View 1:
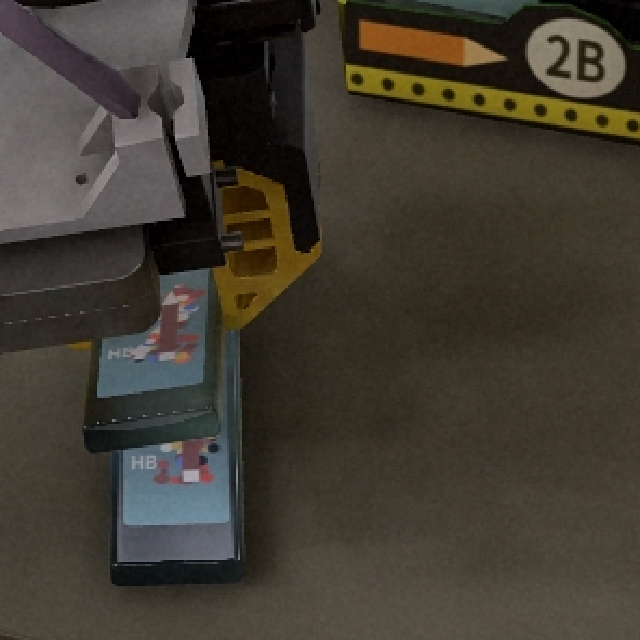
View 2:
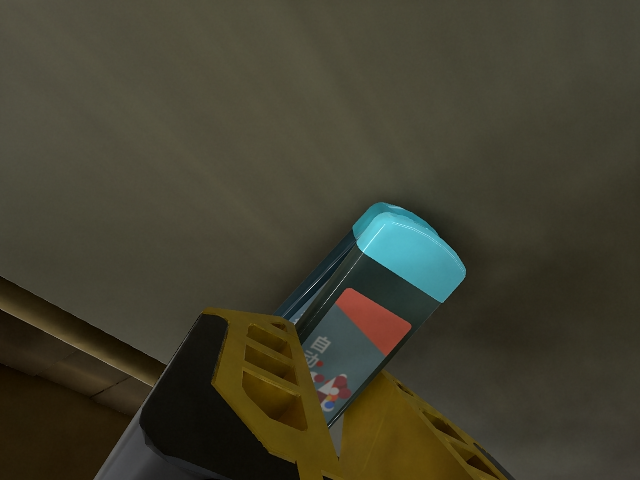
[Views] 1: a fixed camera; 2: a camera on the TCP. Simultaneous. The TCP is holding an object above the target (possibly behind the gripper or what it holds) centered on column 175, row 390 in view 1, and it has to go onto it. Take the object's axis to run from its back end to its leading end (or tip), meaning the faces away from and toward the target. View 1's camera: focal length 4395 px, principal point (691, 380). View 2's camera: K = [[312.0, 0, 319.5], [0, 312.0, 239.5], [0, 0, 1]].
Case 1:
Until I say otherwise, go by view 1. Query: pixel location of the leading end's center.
(162, 332)

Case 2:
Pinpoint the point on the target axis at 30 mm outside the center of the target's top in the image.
(171, 297)

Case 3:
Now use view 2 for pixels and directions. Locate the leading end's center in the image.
(316, 363)

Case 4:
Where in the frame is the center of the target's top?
(316, 330)

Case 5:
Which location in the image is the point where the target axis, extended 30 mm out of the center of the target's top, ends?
(318, 412)

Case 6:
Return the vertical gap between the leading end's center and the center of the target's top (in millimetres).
16.2 mm

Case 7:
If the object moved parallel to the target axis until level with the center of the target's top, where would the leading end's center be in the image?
(315, 324)

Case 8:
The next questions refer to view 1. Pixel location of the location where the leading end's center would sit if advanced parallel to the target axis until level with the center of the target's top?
(165, 382)

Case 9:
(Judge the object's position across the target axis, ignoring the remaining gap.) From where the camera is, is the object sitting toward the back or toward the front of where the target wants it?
back

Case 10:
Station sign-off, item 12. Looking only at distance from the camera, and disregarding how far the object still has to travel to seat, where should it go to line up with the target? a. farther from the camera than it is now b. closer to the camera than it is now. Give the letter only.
b

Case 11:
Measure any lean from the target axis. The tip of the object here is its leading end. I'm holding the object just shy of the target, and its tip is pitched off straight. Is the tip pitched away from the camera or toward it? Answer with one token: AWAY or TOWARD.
TOWARD

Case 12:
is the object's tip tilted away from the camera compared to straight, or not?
no

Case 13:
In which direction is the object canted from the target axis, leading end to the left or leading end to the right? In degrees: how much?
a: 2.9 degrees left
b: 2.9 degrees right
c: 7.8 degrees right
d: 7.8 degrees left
c

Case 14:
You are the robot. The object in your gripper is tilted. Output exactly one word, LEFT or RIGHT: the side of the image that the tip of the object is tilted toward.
RIGHT
